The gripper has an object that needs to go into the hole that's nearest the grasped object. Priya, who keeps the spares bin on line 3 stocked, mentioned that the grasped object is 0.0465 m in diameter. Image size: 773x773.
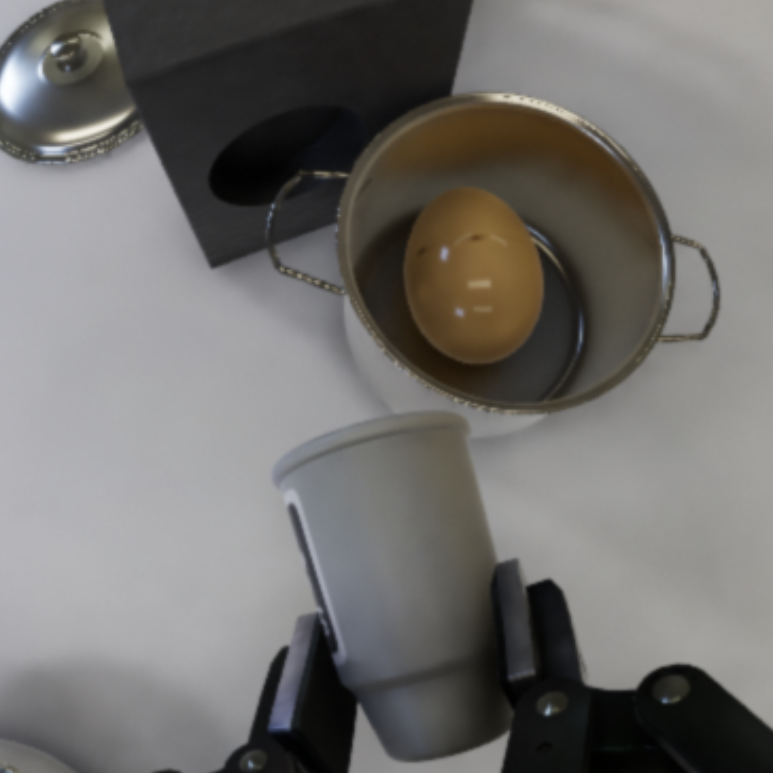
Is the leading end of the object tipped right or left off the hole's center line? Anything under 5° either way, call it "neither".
right

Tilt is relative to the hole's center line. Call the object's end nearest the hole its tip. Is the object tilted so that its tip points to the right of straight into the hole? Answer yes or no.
yes

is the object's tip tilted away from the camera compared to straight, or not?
yes

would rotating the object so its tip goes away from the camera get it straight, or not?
no

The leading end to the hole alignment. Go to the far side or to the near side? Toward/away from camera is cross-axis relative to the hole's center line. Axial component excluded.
far side
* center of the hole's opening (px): [288, 159]
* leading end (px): [368, 445]
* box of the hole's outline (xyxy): [208, 105, 365, 206]
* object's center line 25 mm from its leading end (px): [398, 550]
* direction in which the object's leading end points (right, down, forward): [-0.26, -0.86, 0.45]
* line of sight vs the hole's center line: 60°

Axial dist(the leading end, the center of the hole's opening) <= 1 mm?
no
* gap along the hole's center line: 86.7 mm
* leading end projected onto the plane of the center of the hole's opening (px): [243, 139]
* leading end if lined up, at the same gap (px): [408, 436]
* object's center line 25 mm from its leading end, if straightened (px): [412, 546]
